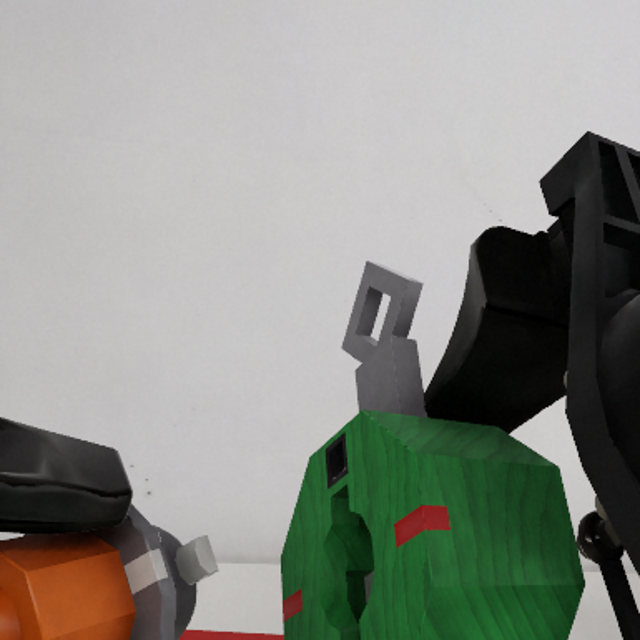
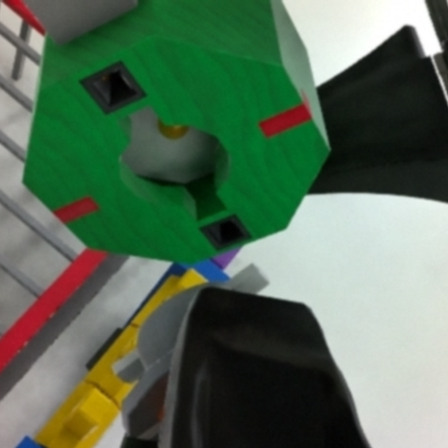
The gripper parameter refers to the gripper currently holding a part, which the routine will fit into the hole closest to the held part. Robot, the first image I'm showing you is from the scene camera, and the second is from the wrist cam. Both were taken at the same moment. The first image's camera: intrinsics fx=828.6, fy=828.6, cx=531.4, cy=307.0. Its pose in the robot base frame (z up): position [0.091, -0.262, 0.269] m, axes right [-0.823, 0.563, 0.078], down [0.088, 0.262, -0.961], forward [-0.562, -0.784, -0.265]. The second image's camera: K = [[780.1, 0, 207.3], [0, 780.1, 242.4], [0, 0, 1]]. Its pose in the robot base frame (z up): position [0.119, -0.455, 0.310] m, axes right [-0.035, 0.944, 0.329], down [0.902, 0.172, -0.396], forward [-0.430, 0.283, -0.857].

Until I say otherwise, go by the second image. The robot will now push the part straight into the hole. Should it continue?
Not yet. Swing the part's rear end 24.9° to the left and 8.7° nearer to the camera, pivoting on its leading end. Shift the part 0.8 mm to the left and 2.2 mm nearer to the camera. Then guide it straight in.
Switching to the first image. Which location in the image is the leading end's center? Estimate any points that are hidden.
(157, 585)
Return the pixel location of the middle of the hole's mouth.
(345, 570)
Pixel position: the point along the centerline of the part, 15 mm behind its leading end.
(85, 606)
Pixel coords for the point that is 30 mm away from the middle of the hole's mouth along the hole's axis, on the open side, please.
(209, 572)
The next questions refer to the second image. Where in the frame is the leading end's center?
(185, 314)
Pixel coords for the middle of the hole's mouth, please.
(174, 167)
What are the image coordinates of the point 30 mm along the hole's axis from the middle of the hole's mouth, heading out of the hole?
(179, 269)
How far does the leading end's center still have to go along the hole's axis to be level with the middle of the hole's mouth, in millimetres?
39.8 mm
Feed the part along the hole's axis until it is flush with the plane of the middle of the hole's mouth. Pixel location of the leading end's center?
(178, 174)
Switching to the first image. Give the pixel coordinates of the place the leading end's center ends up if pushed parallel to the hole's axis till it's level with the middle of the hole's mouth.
(345, 581)
